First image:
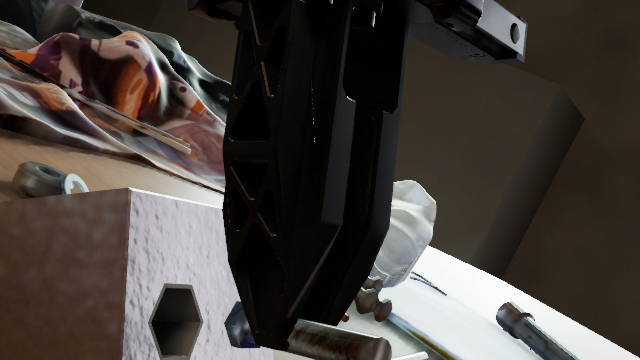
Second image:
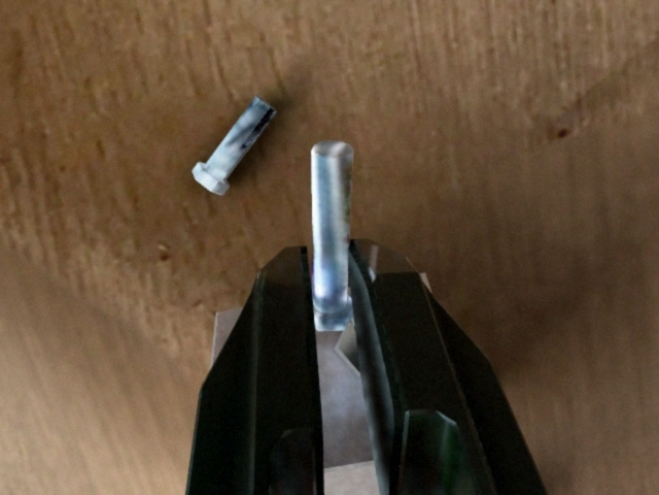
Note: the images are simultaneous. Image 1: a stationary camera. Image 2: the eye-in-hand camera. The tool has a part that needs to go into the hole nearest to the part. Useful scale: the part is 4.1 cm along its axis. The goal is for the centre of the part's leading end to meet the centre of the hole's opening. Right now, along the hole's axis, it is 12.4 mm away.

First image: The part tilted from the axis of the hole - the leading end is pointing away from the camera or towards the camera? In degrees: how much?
12° away
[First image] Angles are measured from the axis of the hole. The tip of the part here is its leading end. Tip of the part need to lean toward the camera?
Yes
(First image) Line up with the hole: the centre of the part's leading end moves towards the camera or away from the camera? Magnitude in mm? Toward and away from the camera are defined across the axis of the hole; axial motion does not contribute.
8.3 mm towards
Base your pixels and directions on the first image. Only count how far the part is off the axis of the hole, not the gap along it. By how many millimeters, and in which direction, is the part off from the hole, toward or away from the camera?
8.3 mm away from the camera
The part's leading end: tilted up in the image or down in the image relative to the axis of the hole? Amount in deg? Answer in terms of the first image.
8° up
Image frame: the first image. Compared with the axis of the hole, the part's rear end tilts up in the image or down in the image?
down
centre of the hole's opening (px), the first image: [177, 322]
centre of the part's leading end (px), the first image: [242, 323]
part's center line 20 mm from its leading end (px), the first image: [304, 338]
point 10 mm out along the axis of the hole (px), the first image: [211, 322]
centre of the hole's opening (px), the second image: [373, 341]
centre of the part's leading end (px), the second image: [329, 316]
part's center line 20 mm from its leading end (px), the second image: [331, 242]
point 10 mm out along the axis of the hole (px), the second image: [367, 316]
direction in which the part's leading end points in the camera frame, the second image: [-0.02, 0.82, 0.57]
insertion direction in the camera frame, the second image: [0.19, 0.70, 0.69]
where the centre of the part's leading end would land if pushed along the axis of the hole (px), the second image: [339, 347]
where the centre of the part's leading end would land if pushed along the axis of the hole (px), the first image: [200, 322]
